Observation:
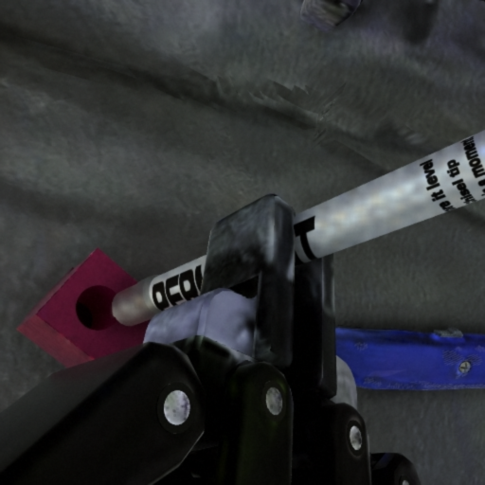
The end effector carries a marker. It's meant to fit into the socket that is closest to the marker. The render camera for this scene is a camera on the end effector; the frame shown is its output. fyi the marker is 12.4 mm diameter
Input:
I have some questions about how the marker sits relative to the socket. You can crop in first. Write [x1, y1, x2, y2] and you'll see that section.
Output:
[50, 230, 210, 390]
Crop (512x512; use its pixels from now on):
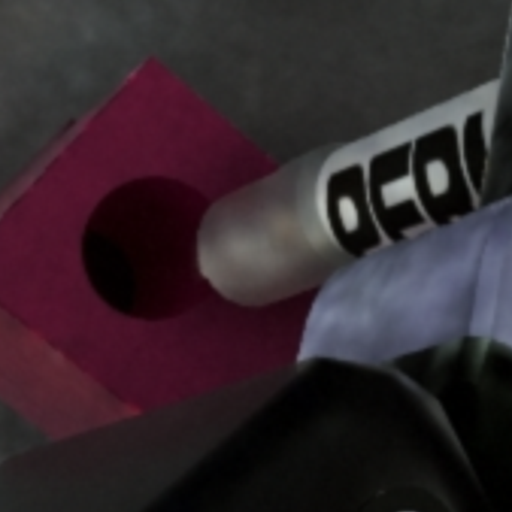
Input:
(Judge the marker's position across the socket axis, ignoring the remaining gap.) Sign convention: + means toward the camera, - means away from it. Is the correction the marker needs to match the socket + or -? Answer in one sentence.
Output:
The correction is +.
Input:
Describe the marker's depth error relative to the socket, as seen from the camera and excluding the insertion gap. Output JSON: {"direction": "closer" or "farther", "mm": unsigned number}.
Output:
{"direction": "farther", "mm": 3.8}
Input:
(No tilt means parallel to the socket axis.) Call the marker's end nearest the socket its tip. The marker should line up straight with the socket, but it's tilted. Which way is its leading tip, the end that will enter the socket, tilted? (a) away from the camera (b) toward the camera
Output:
b
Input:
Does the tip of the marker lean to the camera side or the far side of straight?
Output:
It leans to the camera side, by 16°.
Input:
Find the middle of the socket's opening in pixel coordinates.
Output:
(156, 247)
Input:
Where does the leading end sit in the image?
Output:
(205, 266)
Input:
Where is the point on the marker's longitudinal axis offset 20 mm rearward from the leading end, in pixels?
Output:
(325, 217)
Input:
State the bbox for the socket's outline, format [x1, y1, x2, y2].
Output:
[81, 176, 226, 319]
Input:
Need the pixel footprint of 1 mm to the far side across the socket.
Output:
10.1
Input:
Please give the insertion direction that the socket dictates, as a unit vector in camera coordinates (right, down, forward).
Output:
[-0.54, 0.26, 0.80]
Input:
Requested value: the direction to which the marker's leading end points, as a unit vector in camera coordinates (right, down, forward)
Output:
[-0.73, 0.32, 0.60]
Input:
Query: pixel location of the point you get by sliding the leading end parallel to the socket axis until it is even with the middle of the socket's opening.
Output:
(205, 266)
